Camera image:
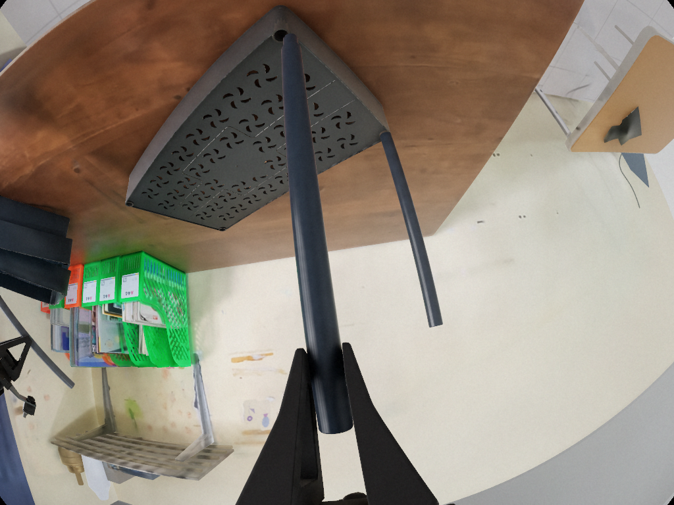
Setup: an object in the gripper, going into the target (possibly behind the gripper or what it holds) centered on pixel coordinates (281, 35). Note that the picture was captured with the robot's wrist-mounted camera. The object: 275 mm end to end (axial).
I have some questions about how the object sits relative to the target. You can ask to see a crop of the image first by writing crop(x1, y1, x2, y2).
crop(250, 0, 350, 100)
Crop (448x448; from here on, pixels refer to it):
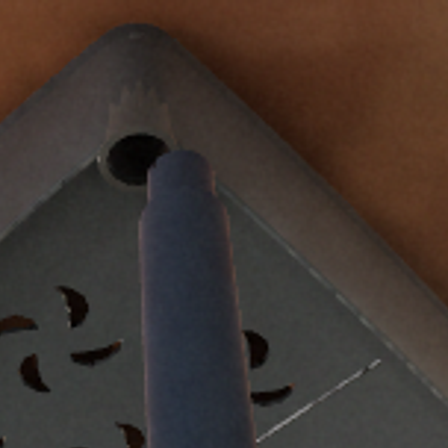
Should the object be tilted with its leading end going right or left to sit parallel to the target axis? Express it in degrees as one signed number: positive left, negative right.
1
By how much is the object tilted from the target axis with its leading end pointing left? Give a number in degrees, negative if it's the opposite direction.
-1
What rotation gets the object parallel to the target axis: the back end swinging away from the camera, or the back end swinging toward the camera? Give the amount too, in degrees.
Toward, 1 deg
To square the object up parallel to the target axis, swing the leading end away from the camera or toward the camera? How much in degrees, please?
Away, 1 deg
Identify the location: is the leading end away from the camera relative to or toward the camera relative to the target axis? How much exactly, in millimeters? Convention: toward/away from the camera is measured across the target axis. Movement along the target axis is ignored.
Toward, 5.2 mm
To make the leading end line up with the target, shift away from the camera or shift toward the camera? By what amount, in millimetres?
Away, 5.2 mm
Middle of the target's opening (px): [139, 159]
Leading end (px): [180, 176]
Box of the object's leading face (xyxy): [147, 149, 213, 202]
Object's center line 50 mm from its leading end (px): [191, 318]
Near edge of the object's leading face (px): [178, 149]
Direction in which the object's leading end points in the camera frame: [-0.14, -0.95, 0.29]
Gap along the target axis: 19.4 mm
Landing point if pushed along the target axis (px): [176, 134]
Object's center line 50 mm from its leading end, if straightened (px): [194, 312]
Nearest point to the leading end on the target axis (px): [141, 202]
